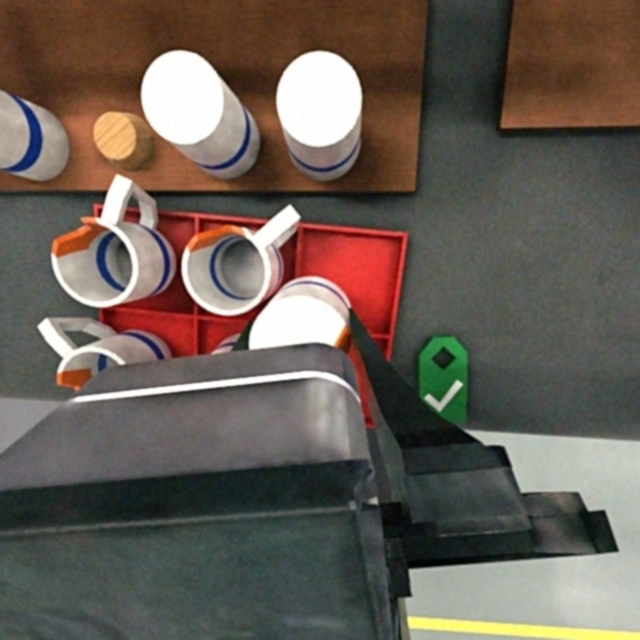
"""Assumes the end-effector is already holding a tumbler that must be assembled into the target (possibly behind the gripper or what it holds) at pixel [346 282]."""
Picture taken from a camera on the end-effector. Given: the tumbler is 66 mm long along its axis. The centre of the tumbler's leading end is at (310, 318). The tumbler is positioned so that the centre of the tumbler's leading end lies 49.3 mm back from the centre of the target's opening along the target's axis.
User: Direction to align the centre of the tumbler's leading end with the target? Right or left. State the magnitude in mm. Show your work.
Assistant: Leading end at (310, 318), target at (346, 282)
Gap along the axis ≈ 49.3 mm
Pushed straight in, it lands at (315, 305)
Its miss has a component of 30.9 px left
Scale that way ≈ 1.3 px/mm
Offset = 30.9 / 1.3 = 23.8 mm
Final answer: 23.8 mm right
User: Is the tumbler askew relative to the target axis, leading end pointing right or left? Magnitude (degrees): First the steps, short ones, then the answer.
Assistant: Leading end at (310, 318)
50 mm back along its center line: (303, 337)
If it were straight, that would be at (302, 338)
The difference has a component of 0.6 px right
At about 2.08 px/mm, that's 0.6 / 2.08 = 0.3 mm
Its rear end leans asin(0.3 / 50) = 0° that way
Final answer: 0°
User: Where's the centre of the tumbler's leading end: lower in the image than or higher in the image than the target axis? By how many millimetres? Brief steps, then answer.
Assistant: Leading end at (310, 318), target at (346, 282)
Gap along the axis ≈ 49.3 mm
Pushed straight in, it lands at (315, 305)
Its miss has a component of 22.9 px toward the bottom of the picture
Scale that way ≈ 1.29 px/mm
Offset = 22.9 / 1.29 = 17.8 mm
Final answer: 17.8 mm lower
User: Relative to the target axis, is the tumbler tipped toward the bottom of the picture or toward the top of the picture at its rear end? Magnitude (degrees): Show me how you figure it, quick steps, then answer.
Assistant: Leading end at (310, 318)
50 mm back along its center line: (303, 337)
If it were straight, that would be at (302, 338)
The difference has a component of 1.0 px toward the top of the picture
At about 2.02 px/mm, that's 1.0 / 2.02 = 0.5 mm
Its rear end leans asin(0.5 / 50) = 1° that way, so its leading end points toward the bottom of the picture
Final answer: 1° up
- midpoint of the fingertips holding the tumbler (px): (302, 322)
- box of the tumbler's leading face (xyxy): [270, 276, 351, 357]
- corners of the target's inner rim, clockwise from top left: (301, 227), (403, 236), (389, 335), (294, 325)
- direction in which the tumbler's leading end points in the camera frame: [0.04, -0.20, 0.98]
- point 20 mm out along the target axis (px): (347, 285)
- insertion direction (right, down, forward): [0.05, -0.21, 0.98]
